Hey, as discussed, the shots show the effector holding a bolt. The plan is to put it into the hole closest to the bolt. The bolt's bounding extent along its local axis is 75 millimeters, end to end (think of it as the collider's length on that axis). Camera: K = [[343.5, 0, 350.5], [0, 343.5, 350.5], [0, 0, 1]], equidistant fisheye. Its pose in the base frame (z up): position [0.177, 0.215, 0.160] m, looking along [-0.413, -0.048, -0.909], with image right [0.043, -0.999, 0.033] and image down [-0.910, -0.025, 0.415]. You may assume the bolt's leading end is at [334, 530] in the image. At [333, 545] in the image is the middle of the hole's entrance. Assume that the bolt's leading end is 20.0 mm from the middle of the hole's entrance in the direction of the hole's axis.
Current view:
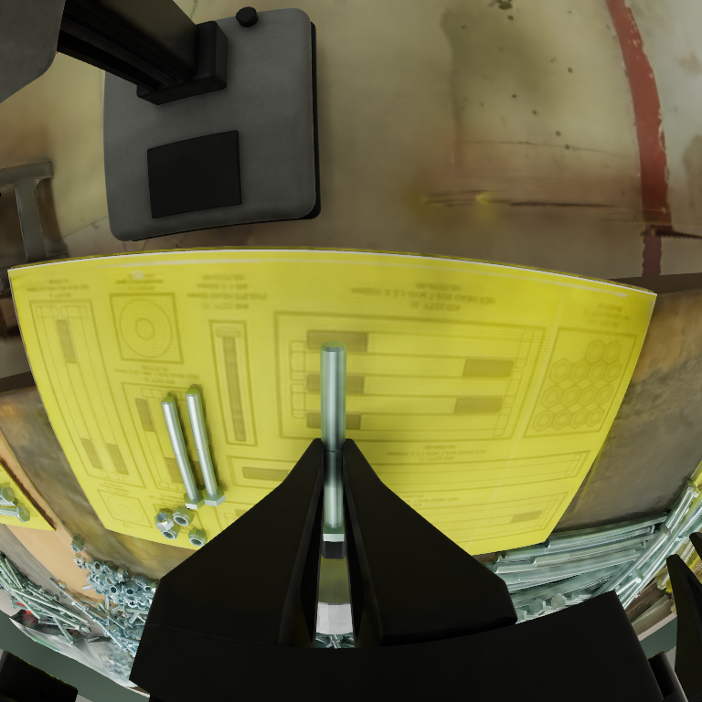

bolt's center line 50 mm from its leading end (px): [333, 422]
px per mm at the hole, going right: 2.3
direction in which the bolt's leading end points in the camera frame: [-0.02, 0.94, 0.33]
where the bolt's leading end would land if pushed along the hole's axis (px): [333, 555]
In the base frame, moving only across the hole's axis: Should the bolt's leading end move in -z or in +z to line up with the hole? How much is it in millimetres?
-z, 5.4 mm
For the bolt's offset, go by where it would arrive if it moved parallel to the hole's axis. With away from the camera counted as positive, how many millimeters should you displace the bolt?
5.4 mm
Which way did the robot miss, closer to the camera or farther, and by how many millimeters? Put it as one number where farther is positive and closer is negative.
-5.4 mm
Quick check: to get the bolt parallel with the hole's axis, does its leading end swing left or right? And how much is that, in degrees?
left, 1°
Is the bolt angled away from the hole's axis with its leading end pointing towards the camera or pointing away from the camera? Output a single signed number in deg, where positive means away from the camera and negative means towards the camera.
-5
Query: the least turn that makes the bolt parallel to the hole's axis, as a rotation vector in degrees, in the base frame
[0, -5, -1]
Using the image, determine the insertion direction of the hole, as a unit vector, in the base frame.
[-1.00, 0.00, 0.00]
